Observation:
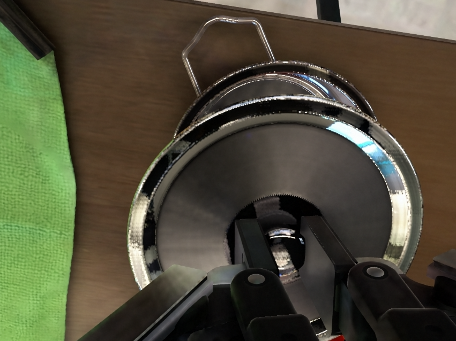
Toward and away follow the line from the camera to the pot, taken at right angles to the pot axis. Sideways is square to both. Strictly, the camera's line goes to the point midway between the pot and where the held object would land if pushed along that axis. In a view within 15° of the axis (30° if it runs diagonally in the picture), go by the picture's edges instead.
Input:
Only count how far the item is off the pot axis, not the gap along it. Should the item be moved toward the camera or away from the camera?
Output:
away from the camera
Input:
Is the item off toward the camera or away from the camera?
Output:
toward the camera
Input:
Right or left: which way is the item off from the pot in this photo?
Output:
It's off to the left.
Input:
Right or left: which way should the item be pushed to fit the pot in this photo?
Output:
It should be pushed to the right.
